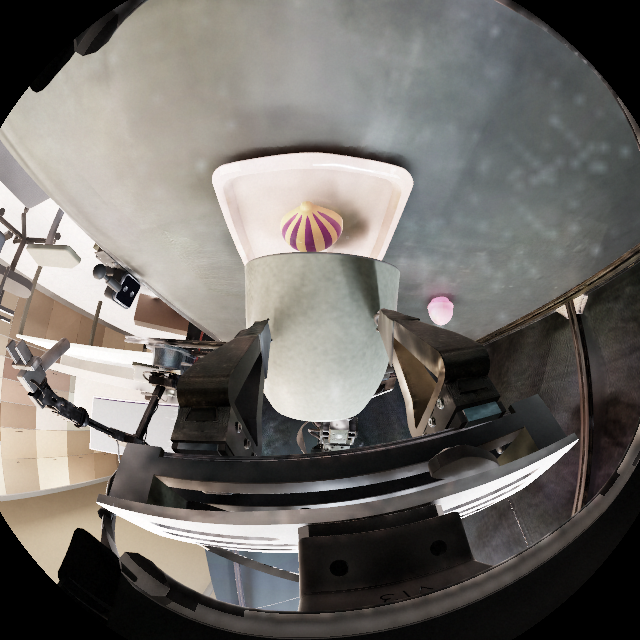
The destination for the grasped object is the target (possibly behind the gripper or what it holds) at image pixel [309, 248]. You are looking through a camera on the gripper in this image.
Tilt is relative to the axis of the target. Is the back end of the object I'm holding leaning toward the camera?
No.
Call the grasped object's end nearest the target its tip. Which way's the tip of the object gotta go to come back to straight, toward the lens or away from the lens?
Away
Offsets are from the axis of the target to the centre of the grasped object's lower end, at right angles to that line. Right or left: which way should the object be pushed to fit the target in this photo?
It should be pushed to the left.
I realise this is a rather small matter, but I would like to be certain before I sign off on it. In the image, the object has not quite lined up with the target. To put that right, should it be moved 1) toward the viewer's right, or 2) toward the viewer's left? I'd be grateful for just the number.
2
